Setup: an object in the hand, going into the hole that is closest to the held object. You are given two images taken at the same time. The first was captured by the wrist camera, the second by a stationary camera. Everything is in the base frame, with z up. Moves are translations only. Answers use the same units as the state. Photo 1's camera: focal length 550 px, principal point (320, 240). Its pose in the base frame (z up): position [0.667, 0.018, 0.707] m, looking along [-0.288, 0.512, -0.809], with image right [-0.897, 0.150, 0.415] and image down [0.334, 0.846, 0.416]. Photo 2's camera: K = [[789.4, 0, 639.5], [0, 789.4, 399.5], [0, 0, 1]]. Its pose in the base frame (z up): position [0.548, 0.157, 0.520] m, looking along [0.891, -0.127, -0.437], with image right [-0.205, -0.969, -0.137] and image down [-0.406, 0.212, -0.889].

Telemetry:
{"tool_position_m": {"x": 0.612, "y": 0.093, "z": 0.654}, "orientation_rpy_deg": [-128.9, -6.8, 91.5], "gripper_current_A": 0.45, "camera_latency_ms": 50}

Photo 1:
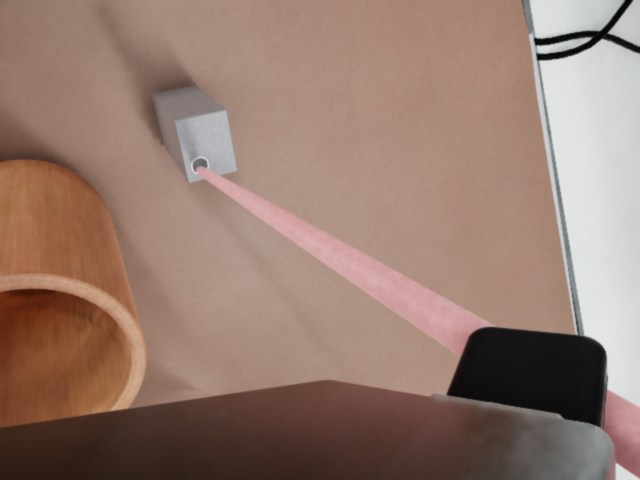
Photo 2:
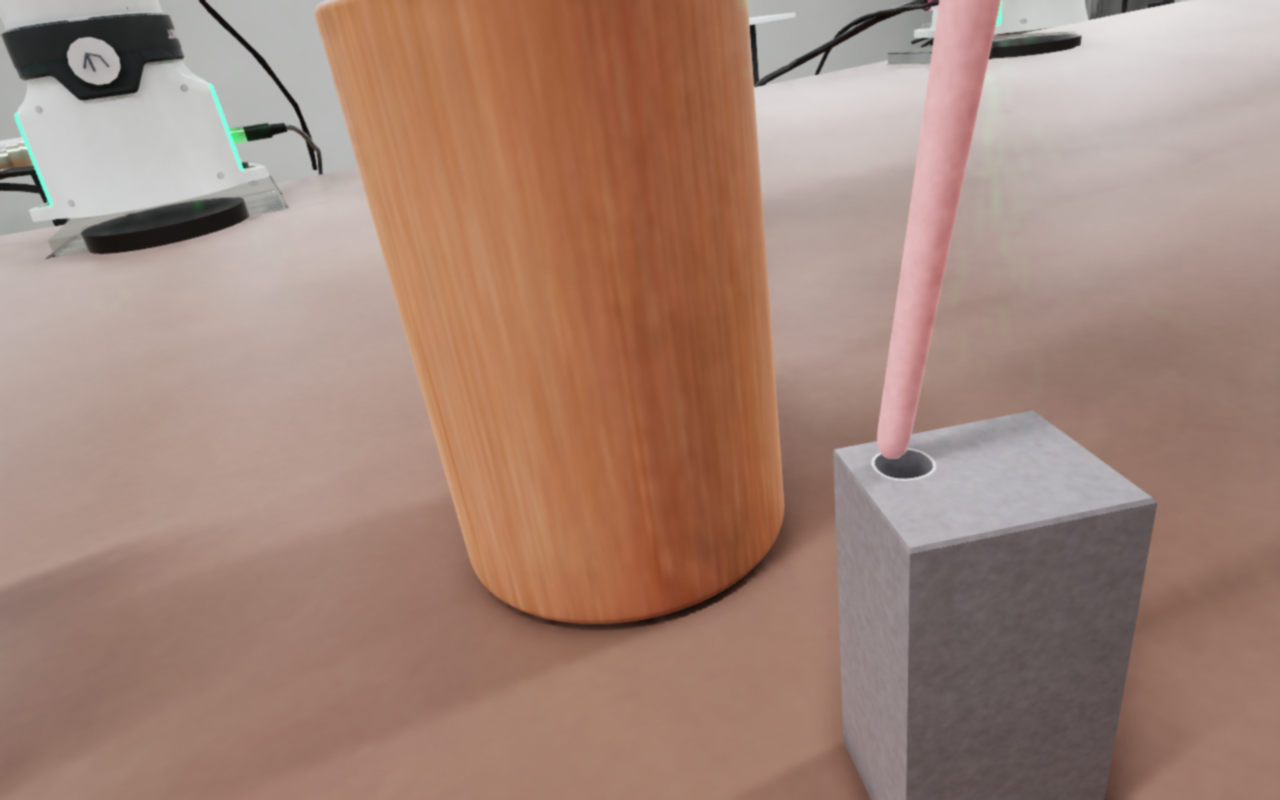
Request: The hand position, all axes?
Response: {"x": 0.612, "y": 0.093, "z": 0.654}
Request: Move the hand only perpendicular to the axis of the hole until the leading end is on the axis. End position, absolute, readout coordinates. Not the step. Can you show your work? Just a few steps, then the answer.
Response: Now at {"x": 0.612, "y": 0.093, "z": 0.654}
Move by {"x": -0.001, "y": -0.001, "z": 0.000}
x: 0.612 - 0.001 = 0.611
y: 0.093 - 0.001 = 0.092
z: 0.654 + 0.000 = 0.654
=> {"x": 0.611, "y": 0.092, "z": 0.654}
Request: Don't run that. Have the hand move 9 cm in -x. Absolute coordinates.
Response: {"x": 0.522, "y": 0.093, "z": 0.654}
